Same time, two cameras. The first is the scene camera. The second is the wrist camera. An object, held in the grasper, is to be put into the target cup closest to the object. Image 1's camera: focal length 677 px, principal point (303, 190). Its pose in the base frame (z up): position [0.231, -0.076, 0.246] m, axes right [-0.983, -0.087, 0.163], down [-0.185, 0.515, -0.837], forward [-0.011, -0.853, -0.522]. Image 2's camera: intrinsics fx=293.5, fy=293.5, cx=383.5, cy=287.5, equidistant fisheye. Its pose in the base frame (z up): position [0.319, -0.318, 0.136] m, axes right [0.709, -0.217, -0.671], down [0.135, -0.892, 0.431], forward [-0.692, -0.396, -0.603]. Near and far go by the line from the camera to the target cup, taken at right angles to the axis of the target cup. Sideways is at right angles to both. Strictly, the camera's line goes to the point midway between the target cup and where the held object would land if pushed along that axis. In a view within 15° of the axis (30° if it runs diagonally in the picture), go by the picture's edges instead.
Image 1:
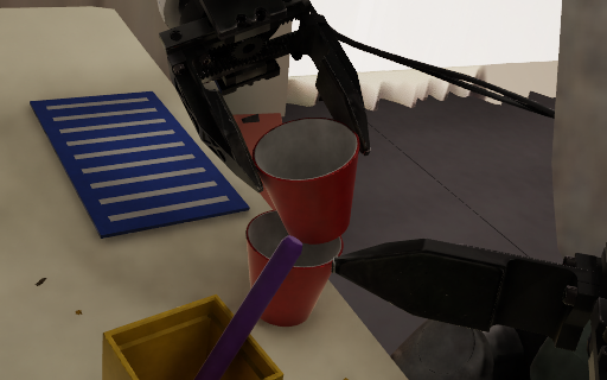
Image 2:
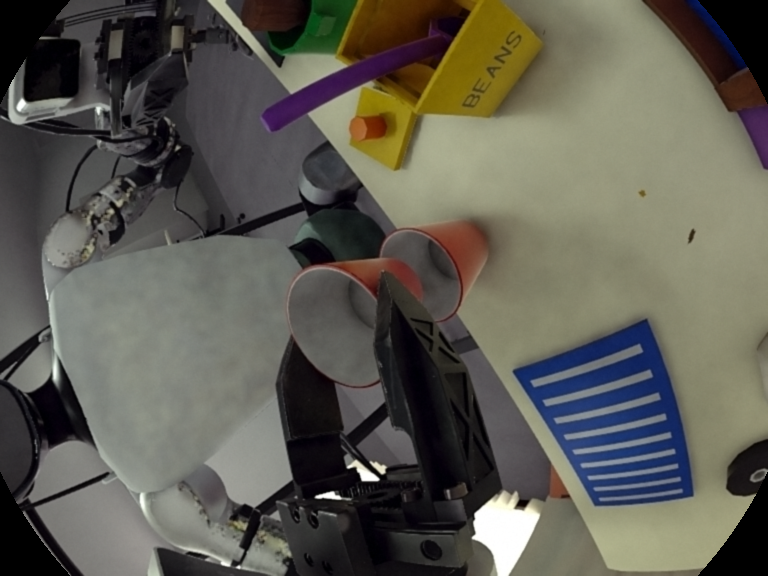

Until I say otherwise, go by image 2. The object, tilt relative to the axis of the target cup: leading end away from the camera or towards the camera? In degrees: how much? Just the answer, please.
18° away

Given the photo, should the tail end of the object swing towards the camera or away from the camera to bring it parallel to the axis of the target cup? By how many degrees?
18° away

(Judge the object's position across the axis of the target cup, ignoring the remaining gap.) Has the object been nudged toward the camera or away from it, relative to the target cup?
Away from it
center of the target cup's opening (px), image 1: (295, 237)
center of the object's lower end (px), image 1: (317, 222)
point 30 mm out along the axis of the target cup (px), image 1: (304, 190)
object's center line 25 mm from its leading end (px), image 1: (311, 186)
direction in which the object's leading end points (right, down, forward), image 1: [0.13, 0.77, 0.63]
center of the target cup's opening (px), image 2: (417, 277)
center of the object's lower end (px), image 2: (391, 290)
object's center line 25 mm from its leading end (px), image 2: (367, 307)
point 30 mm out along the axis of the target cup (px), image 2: (377, 305)
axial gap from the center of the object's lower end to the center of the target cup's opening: 9.6 mm
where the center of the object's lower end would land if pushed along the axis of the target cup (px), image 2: (403, 282)
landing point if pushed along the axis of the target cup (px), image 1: (314, 236)
